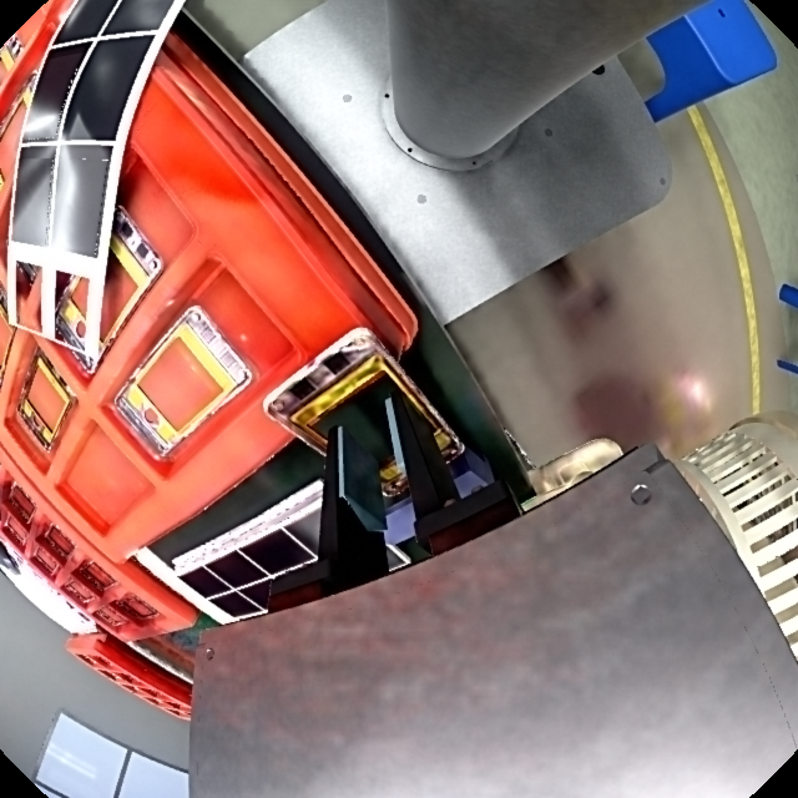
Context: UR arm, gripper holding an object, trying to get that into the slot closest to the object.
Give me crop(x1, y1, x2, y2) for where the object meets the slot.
crop(190, 230, 550, 590)
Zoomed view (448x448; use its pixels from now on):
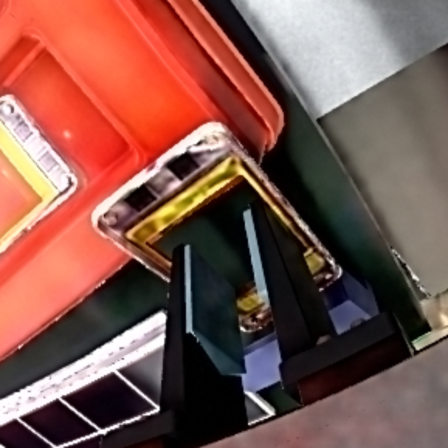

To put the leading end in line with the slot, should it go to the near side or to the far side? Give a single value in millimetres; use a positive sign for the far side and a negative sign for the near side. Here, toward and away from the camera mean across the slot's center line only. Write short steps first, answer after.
Leading end at (294, 301), slot at (266, 326)
Gap along the axis ≈ 10.0 mm
Pushed straight in, it lands at (305, 308)
Its miss has a component of 25.6 px to the near side
Scale that way ≈ 1.79 px/mm
Offset = 25.6 / 1.79 = 14.3 mm
=> +14.3

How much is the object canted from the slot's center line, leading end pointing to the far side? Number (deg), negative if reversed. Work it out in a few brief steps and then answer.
If it were straight, the object would be seen about 36° from end-on
It's seen about 34° from end-on
Its rear end leans 36 - 34 = 2° to the near side, so its leading end points to the far side
=> +2

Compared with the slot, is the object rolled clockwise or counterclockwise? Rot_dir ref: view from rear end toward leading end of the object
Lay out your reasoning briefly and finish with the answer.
Across its leading end, its midline runs from (251, 329) to (339, 272)
Matched to the slot, that would run from (249, 324) to (342, 277)
So it's rolled about 7° counterclockwise
=> counterclockwise

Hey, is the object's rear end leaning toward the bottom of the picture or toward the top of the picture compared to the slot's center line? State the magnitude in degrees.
up, 5°

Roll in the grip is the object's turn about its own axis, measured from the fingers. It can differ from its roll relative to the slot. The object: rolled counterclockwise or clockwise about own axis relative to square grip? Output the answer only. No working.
counterclockwise

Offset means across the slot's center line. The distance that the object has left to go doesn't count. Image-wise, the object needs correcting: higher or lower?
Lower

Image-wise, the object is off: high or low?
High

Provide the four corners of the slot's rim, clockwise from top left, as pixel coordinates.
(220, 342), (311, 291), (317, 308), (223, 358)

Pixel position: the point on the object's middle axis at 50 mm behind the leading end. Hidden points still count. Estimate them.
(232, 247)

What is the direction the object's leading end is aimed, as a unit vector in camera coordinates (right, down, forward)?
[0.48, 0.52, 0.70]

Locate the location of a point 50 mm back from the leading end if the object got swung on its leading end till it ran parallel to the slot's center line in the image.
(222, 255)
